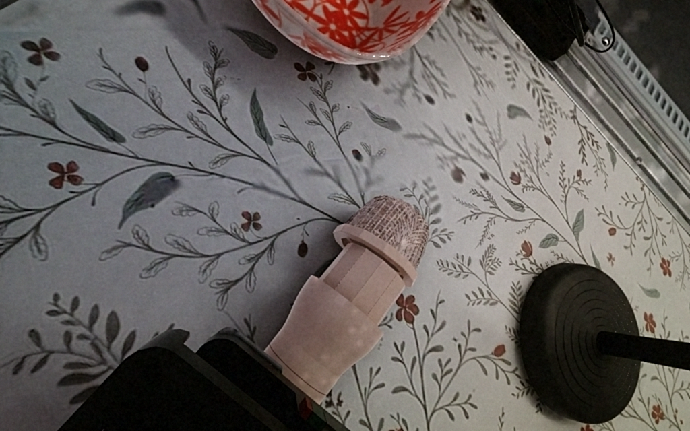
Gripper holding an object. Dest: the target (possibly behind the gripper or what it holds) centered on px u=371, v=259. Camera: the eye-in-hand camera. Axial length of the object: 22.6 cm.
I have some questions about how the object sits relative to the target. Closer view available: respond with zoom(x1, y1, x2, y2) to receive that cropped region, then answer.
zoom(260, 200, 470, 410)
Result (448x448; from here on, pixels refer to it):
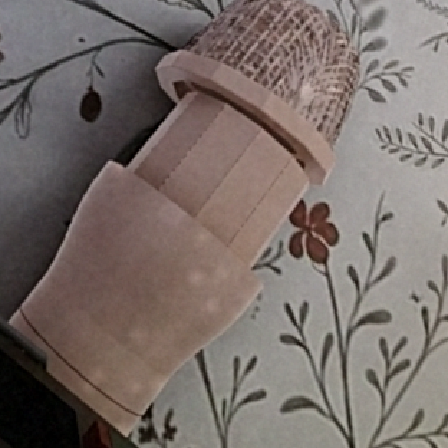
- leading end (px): (246, 140)
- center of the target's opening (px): (237, 127)
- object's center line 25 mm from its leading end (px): (183, 223)
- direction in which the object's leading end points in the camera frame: [0.62, -0.73, 0.29]
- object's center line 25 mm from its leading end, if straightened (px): (189, 228)
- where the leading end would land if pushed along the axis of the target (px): (252, 131)

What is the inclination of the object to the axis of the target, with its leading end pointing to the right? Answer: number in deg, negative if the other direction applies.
3.8

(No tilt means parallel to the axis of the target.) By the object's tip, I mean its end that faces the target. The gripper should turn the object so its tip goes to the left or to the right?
So the tip goes to the left.
